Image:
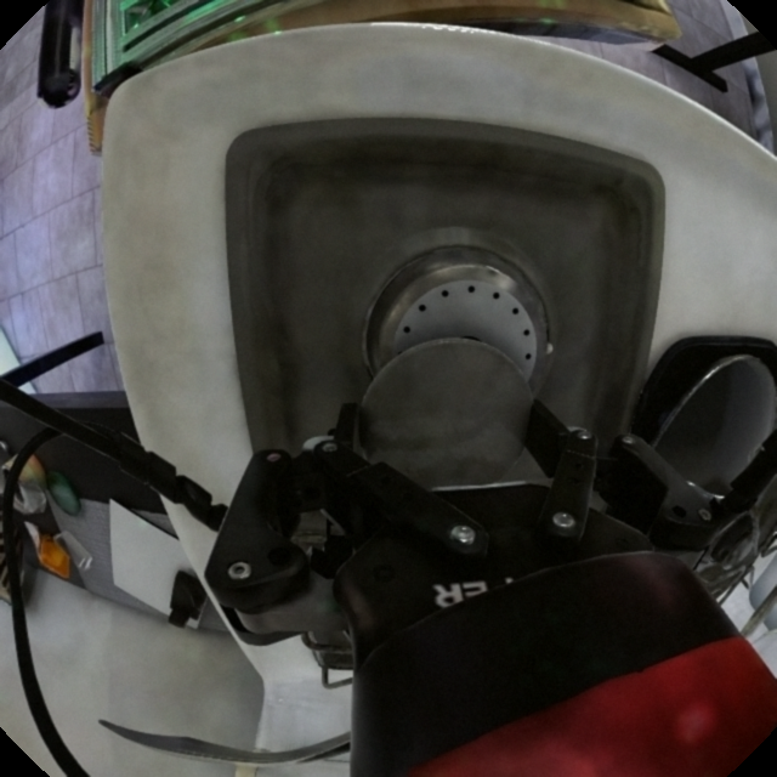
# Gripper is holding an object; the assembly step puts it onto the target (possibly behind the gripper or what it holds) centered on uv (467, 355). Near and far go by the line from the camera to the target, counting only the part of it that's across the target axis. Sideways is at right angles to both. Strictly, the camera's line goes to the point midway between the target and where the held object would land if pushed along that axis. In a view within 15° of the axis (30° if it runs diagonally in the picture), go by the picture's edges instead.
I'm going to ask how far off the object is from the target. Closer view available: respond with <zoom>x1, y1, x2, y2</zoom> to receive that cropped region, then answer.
<zoom>300, 140, 690, 530</zoom>
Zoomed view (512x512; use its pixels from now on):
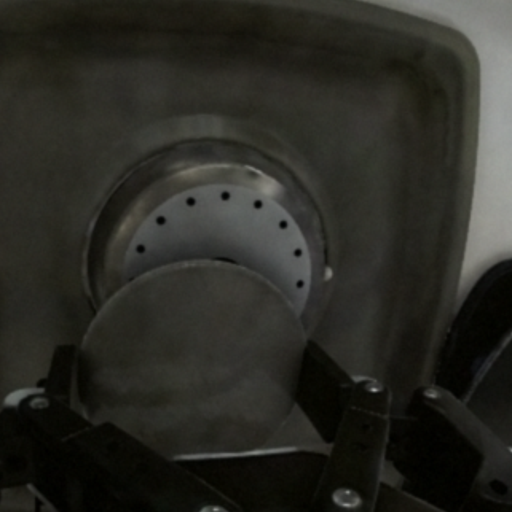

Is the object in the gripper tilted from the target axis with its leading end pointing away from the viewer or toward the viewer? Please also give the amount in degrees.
0 deg

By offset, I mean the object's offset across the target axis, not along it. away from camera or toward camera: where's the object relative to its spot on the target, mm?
away from camera, 23.3 mm

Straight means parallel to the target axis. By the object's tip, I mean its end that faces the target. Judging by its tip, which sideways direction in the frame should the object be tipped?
Right
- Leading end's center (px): (195, 374)
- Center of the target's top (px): (220, 282)
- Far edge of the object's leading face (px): (235, 454)
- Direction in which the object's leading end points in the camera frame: [-0.04, -0.36, 0.93]
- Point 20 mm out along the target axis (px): (234, 302)
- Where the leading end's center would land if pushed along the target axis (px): (191, 362)
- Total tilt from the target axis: 2 deg
